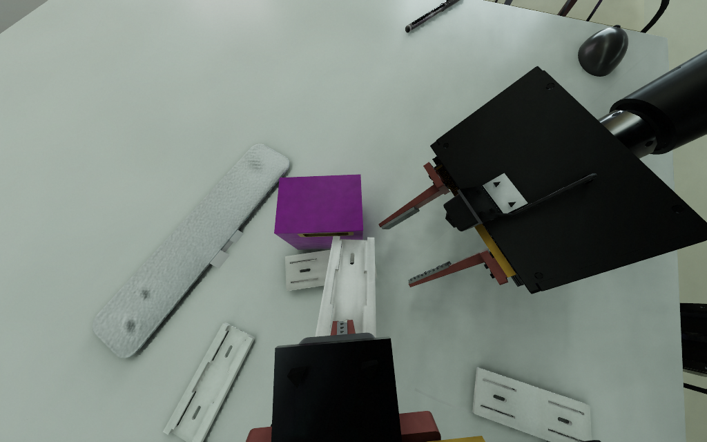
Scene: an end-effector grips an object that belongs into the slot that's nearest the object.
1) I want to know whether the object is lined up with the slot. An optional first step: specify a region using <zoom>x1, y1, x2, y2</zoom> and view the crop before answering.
<zoom>250, 200, 430, 380</zoom>
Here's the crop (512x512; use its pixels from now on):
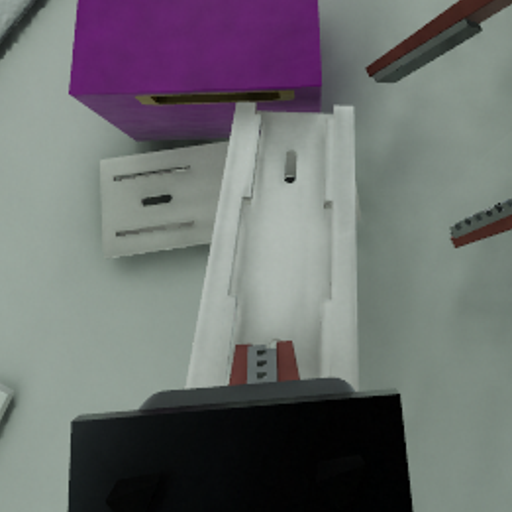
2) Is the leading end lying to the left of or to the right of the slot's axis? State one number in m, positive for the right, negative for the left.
0.0273
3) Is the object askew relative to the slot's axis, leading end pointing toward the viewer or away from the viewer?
Away
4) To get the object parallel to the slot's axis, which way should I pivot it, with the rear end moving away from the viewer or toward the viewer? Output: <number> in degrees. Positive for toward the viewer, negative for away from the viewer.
-28
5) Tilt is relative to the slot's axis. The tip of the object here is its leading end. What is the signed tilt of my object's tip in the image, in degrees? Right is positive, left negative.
7°
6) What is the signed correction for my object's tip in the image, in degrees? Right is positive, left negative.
-7°
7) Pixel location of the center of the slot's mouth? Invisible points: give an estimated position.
(216, 98)
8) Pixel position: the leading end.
(295, 109)
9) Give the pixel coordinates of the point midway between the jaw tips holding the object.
(266, 383)
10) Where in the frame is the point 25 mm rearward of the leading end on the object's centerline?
(290, 168)
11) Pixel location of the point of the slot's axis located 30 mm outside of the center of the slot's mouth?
(215, 185)
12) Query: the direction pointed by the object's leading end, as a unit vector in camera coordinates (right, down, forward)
[0.06, -0.68, 0.73]
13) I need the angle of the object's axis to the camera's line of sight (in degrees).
48
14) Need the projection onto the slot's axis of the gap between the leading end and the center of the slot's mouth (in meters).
0.0047
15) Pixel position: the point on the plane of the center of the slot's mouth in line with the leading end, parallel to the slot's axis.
(294, 96)
